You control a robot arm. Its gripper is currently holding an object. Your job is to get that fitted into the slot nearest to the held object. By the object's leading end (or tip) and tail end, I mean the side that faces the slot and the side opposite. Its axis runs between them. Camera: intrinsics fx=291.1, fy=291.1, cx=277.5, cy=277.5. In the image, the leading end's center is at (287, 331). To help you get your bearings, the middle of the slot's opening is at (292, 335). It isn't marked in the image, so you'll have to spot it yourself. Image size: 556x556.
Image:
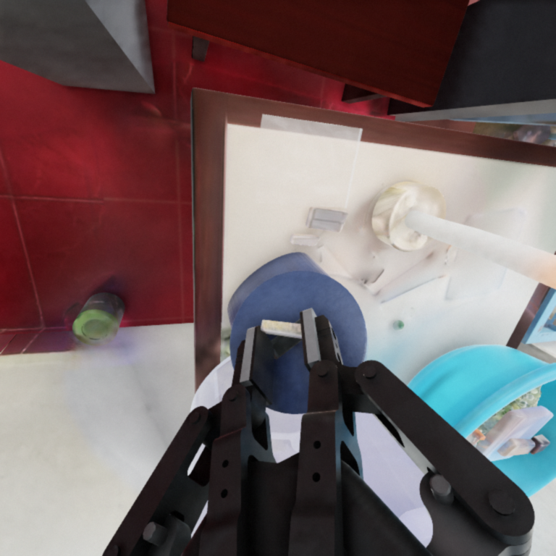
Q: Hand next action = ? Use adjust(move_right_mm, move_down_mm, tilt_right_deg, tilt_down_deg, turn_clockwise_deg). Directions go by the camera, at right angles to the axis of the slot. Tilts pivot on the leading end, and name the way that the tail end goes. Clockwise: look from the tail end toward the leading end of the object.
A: adjust(0.0, 0.1, 0, 0, -44)
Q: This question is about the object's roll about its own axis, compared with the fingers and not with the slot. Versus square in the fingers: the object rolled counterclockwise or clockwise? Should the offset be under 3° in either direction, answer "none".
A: Clockwise
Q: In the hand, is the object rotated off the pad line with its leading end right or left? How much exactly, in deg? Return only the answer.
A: 1° left
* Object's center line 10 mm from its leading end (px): (281, 327)
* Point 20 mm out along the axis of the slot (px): (281, 328)
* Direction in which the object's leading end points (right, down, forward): [0.34, 0.38, 0.86]
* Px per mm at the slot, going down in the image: 1.6
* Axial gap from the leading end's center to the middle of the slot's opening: 11 mm
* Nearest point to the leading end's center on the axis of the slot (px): (287, 331)
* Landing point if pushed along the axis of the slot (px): (292, 335)
